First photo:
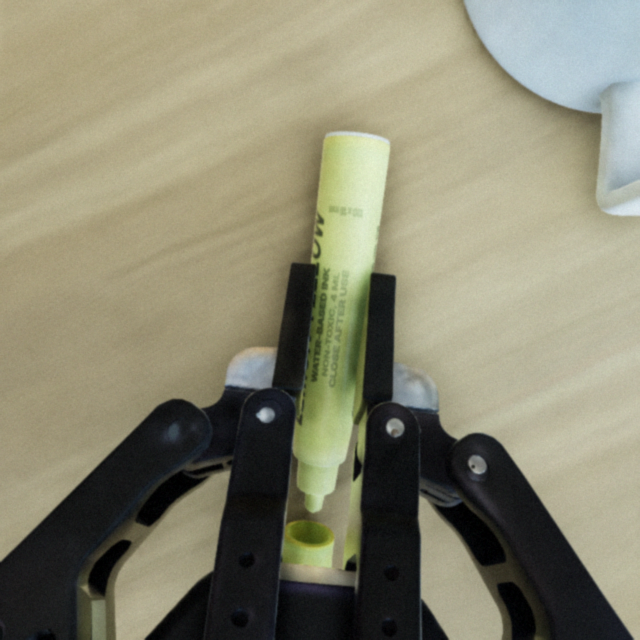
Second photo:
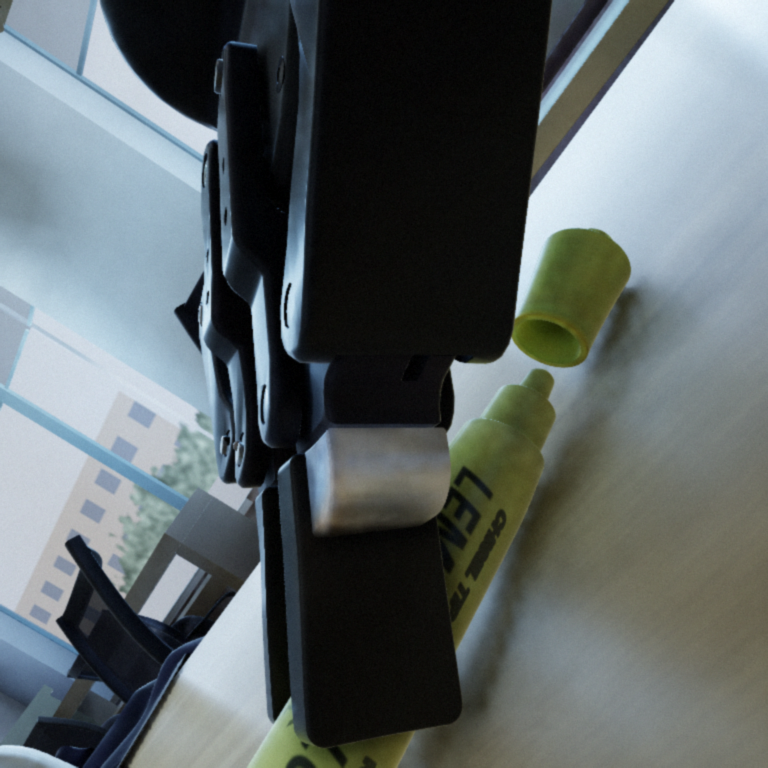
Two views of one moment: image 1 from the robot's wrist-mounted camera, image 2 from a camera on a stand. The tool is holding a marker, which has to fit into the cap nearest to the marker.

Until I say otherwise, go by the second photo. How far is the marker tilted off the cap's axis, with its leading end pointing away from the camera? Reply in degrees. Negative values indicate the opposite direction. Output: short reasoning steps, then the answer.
If it were straight, the marker would be seen about 57° from end-on
It's seen about 55° from end-on
Its tail end leans 57 - 55 = 2° closer to the camera, so its leading end points farther from the camera
=> 2
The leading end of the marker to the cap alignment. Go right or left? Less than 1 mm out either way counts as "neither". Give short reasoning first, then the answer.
Leading end at (546, 369), cap at (547, 342)
Gap along the axis ≈ 5.4 mm
Pushed straight in, it lands at (556, 348)
Its miss has a component of 10.3 px right
Scale that way ≈ 5.27 px/mm
Offset = 10.3 / 5.27 = 2.0 mm
=> left
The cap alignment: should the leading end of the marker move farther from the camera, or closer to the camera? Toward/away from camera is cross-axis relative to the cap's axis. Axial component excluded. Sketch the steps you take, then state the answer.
The second photo: leading end at (546, 369), cap at (547, 342)
The first photo: leading end at (312, 512), cap at (309, 532)
Let g be the gap along the axis, d the offset away from the second photo's camera, and s the offset to the right in the second photo
s ≈ 1.9 mm
In the second photo it looks 4.9 mm out along the axis: 0.82 g + 0.57 d = 4.9
In the first photo it looks 0.1 mm across the axis (right is positive): 0.93 d - 0.36 s = 0.1
Solving: g = 5.4 mm, d = 0.8 mm
=> closer
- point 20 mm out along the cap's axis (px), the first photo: (318, 470)
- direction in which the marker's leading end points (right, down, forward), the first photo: [-0.11, 0.98, 0.16]
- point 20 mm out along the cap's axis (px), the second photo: (508, 425)
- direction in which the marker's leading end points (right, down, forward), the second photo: [0.51, -0.73, 0.46]
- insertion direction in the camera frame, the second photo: [0.45, -0.78, 0.44]
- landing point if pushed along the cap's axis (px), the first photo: (310, 529)
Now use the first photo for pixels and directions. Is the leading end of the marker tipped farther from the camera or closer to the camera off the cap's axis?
farther
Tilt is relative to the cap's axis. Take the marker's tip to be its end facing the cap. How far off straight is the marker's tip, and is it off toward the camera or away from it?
4°, away from the camera
